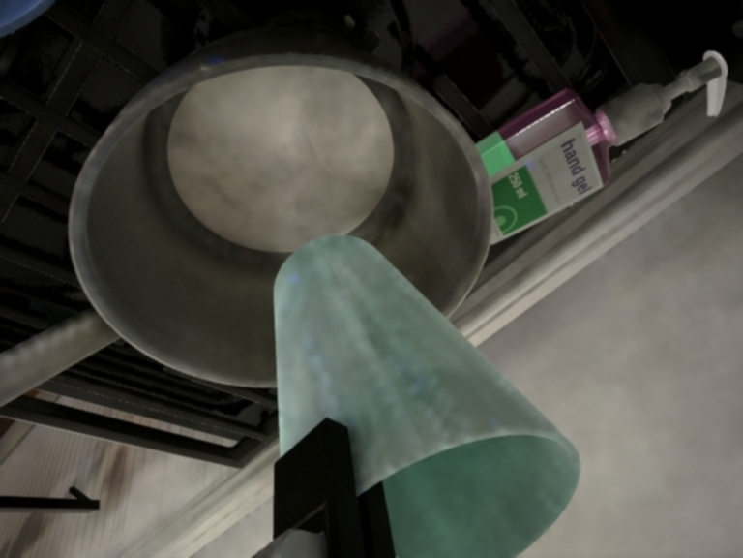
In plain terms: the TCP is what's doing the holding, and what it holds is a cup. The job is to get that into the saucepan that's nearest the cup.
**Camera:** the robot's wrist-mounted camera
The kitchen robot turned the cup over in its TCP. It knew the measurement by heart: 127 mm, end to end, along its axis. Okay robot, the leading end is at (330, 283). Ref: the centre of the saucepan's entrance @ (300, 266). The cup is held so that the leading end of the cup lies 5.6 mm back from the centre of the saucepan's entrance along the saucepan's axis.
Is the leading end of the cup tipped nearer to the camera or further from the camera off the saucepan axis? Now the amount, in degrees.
6 deg further

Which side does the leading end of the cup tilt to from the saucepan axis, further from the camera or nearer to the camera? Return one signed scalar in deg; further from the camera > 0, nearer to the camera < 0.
6

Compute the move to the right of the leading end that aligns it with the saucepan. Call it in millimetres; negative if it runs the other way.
-13

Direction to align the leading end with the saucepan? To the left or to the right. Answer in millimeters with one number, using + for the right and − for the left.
-13

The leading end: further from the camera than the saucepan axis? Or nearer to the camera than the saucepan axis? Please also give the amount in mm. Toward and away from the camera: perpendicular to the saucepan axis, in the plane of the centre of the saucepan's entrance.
9 mm further
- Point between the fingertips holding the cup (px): (323, 450)
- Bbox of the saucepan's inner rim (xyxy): [79, 65, 485, 385]
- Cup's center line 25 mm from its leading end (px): (344, 314)
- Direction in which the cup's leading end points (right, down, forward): [-0.32, -0.55, 0.77]
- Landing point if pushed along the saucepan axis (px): (329, 275)
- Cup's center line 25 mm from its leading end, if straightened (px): (338, 320)
